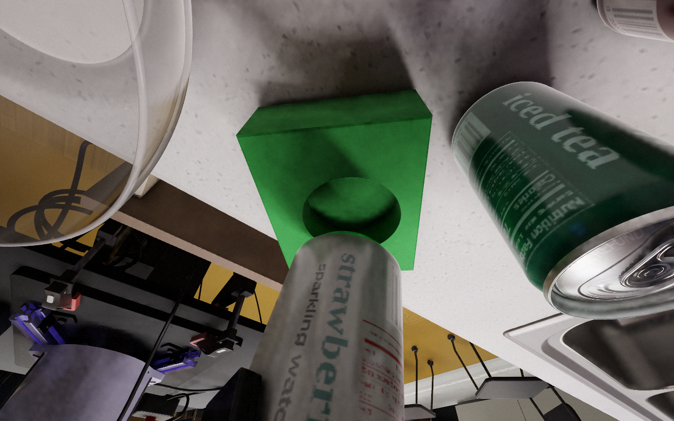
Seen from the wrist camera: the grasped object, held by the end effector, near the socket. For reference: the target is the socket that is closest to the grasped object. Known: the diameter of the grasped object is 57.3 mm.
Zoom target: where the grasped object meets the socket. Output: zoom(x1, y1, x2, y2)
zoom(160, 81, 500, 421)
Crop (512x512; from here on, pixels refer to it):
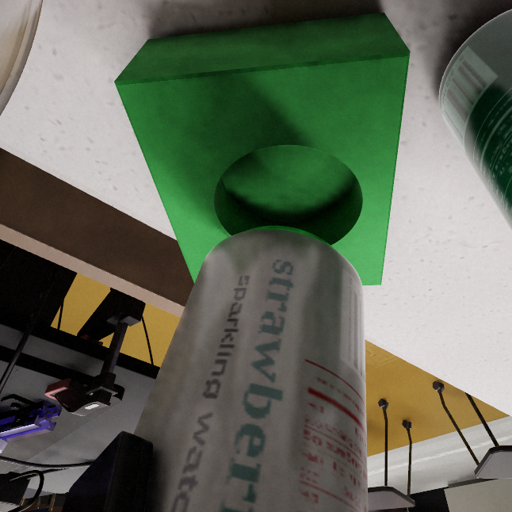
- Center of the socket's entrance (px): [287, 207]
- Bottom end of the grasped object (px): [283, 270]
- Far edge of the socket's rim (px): [287, 255]
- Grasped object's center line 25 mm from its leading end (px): [272, 331]
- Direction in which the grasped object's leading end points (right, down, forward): [0.18, -0.62, 0.76]
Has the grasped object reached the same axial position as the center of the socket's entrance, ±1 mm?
No
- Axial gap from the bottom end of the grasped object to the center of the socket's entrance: 23.4 mm
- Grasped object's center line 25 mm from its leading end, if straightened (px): [282, 333]
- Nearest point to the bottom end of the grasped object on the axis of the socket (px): [287, 252]
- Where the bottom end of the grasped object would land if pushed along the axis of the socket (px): [283, 225]
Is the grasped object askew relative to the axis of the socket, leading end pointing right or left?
Right
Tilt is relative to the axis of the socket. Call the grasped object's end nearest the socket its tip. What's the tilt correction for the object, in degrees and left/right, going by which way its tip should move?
7.9° left
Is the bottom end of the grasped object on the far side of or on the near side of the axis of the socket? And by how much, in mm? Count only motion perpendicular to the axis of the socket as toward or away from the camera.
10.3 mm to the far side
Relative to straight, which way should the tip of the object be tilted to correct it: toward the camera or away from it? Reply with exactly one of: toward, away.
toward
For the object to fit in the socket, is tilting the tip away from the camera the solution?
No
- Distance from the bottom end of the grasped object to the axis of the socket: 10.4 mm
